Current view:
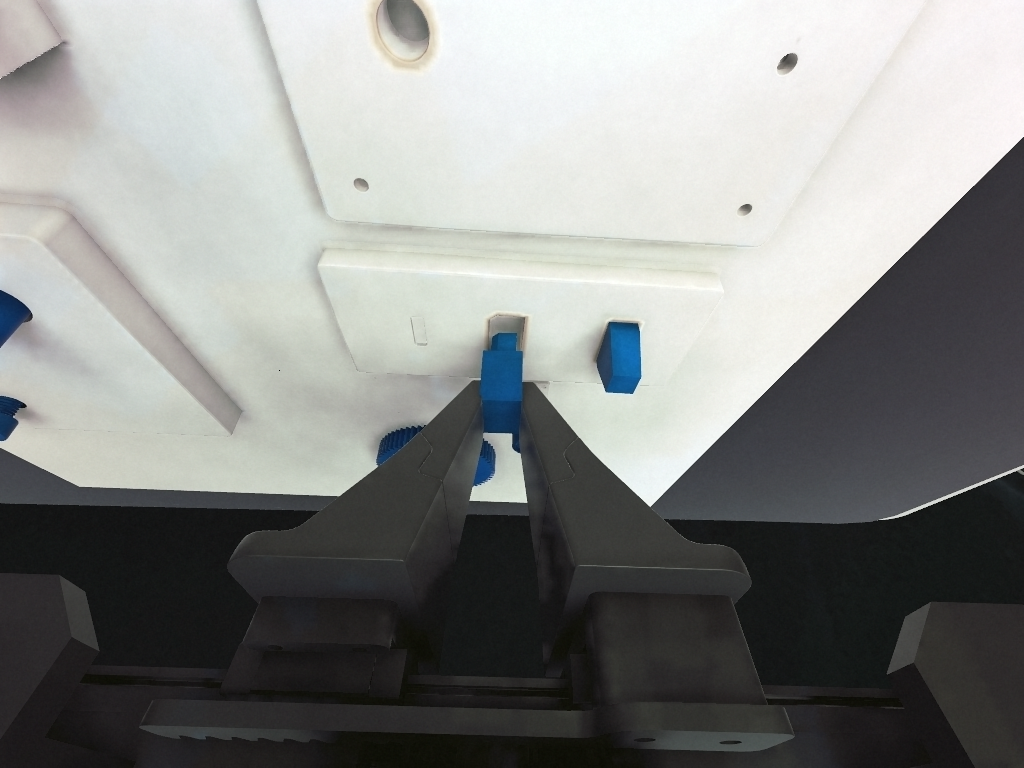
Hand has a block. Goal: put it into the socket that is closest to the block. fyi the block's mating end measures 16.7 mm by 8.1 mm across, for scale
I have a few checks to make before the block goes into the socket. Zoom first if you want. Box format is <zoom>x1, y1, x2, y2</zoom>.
<zoom>420, 280, 580, 440</zoom>
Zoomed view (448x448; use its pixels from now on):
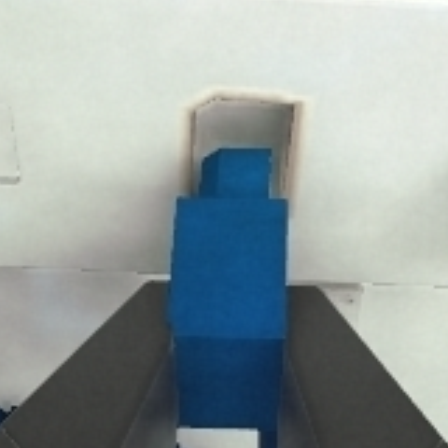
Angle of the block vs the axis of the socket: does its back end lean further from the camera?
Yes
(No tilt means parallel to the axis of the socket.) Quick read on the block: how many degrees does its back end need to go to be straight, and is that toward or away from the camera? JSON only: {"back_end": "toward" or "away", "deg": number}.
{"back_end": "toward", "deg": 2.4}
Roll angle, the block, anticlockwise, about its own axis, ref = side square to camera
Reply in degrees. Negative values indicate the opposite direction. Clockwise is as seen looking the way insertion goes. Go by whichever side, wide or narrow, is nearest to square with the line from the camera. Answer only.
2.1
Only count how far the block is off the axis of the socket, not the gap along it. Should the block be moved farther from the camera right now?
No
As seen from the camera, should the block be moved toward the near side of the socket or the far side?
near
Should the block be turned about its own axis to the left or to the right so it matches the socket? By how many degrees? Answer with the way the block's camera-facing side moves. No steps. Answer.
Right, 3.4 deg
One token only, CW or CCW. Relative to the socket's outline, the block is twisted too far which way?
CCW
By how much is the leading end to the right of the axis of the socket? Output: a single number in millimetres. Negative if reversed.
-0.2
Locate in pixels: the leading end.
(237, 192)
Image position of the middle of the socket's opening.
(239, 160)
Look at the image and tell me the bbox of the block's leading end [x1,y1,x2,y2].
[202, 147, 271, 232]
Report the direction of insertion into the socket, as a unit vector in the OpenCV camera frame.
[0.01, -0.82, 0.57]
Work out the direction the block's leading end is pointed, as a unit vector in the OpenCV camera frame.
[0.03, -0.85, 0.53]
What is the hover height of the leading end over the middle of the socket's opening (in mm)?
2.5 mm
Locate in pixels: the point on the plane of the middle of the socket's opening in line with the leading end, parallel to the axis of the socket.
(237, 176)
